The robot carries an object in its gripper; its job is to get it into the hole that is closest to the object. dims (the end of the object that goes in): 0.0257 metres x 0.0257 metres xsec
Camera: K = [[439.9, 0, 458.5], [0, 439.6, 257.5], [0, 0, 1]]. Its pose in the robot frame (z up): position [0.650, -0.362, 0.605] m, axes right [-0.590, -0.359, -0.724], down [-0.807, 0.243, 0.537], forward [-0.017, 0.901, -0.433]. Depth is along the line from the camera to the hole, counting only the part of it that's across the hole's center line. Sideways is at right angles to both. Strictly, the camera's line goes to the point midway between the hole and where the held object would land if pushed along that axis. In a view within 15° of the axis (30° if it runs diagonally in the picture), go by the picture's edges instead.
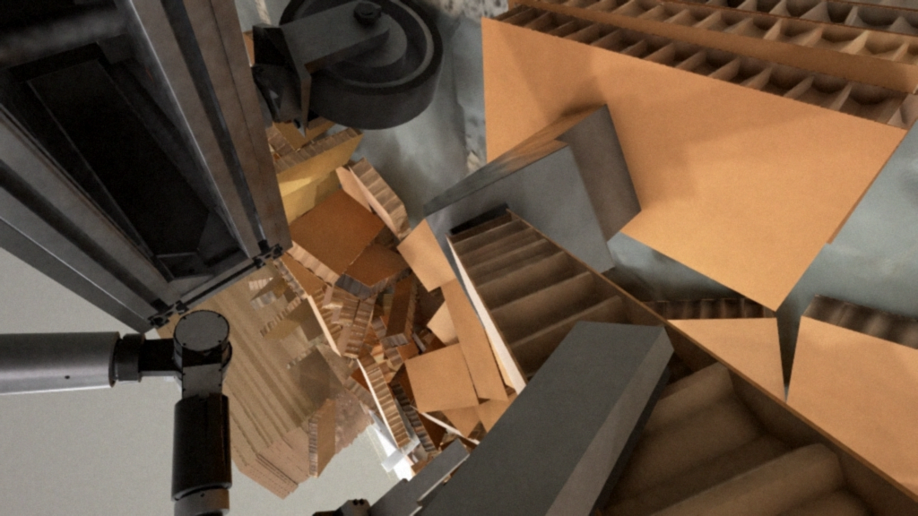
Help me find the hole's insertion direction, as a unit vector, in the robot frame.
[0.31, 0.80, -0.51]
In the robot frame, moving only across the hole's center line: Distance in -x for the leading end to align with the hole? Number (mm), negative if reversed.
0.8
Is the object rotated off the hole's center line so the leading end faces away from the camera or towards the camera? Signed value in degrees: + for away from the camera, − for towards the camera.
1
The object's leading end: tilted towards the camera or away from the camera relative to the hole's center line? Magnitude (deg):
1 degree away
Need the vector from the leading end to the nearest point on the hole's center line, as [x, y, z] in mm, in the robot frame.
[-0.8, -1.5, -2.8]
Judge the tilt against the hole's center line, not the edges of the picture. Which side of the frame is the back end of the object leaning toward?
Right
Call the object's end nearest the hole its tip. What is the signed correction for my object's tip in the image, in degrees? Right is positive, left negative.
4°
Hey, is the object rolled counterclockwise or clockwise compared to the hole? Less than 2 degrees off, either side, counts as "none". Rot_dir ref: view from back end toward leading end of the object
Clockwise
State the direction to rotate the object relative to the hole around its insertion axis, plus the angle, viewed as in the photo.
counterclockwise, 6°
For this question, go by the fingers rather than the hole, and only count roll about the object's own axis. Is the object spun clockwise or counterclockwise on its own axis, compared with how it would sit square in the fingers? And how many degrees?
9 degrees clockwise
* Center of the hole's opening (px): [492, 243]
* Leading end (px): [486, 250]
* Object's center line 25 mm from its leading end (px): [502, 270]
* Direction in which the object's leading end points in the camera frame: [-0.16, -0.29, 0.94]
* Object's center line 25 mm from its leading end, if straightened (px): [498, 273]
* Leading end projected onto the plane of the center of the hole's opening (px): [484, 246]
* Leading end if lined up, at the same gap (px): [494, 247]
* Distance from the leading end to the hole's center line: 3.2 mm
